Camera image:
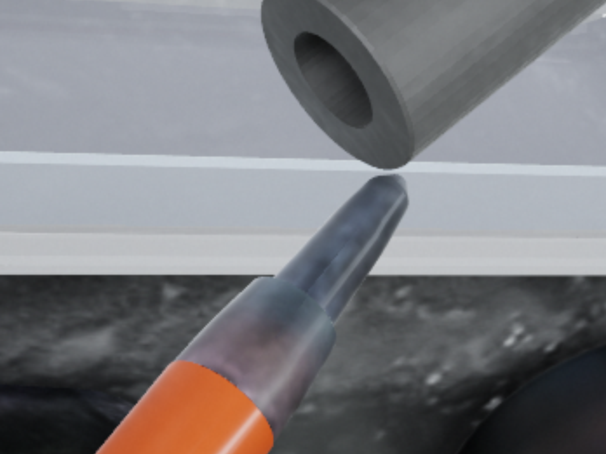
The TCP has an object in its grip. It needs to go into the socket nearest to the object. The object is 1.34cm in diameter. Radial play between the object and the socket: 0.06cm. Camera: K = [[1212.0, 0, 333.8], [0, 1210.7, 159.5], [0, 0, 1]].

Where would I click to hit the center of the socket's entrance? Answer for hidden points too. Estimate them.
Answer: [332, 81]

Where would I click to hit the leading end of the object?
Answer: [399, 180]

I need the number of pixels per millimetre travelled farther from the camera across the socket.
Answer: 3.2

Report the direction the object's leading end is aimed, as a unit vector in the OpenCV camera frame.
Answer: [0.53, -0.63, 0.57]

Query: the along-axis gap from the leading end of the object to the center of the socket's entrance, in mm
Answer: 3.9 mm

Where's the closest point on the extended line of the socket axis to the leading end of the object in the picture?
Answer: [309, 98]

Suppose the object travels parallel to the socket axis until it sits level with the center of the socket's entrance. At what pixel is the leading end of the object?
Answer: [422, 161]

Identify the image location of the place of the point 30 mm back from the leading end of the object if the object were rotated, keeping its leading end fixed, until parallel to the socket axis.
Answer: [203, 339]

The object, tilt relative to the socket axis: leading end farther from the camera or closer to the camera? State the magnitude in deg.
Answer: farther, 14°

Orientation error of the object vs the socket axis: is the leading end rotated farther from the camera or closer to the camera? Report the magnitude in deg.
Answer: farther, 14°

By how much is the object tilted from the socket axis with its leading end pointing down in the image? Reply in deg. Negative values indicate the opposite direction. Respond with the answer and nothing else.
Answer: -9

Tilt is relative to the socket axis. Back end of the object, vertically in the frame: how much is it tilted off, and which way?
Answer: 9°, down

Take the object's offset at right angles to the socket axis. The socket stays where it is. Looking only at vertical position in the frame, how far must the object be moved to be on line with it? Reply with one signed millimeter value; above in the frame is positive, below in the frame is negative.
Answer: +14.5 mm

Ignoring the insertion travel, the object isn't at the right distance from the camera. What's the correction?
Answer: Move it farther from the camera.

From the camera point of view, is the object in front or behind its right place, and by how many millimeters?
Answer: In front, 6.5 mm
